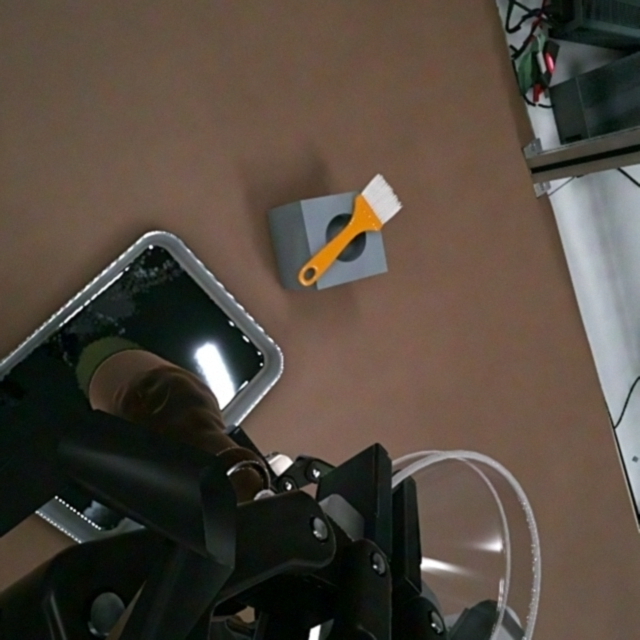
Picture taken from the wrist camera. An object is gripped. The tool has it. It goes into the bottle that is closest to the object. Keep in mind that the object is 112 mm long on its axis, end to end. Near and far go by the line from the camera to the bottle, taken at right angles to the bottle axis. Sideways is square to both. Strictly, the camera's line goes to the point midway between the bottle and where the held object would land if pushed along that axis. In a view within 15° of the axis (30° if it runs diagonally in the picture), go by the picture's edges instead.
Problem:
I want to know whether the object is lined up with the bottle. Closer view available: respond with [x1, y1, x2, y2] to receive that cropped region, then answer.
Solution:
[200, 440, 300, 540]
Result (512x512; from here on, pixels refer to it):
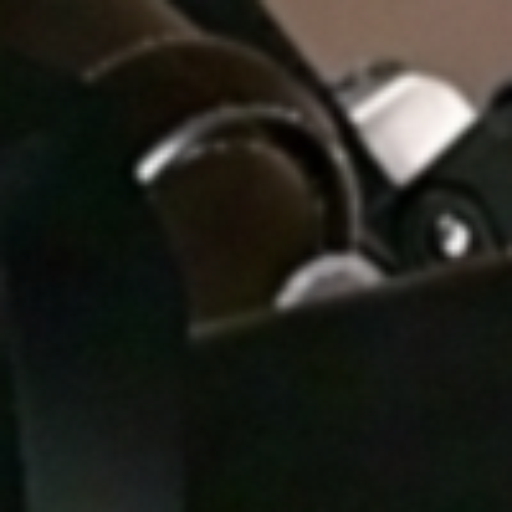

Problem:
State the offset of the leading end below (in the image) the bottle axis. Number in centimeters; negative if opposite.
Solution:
-0.1

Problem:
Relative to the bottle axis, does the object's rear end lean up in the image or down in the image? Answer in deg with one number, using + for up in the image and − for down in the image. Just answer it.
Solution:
5

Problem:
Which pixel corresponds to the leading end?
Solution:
[327, 320]

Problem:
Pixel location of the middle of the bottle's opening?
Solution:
[229, 244]

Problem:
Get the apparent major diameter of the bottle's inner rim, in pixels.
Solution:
214

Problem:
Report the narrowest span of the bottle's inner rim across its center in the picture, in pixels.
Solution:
175

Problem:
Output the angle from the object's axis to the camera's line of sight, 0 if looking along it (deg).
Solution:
35

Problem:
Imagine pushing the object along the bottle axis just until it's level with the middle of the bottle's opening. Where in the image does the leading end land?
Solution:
[236, 239]
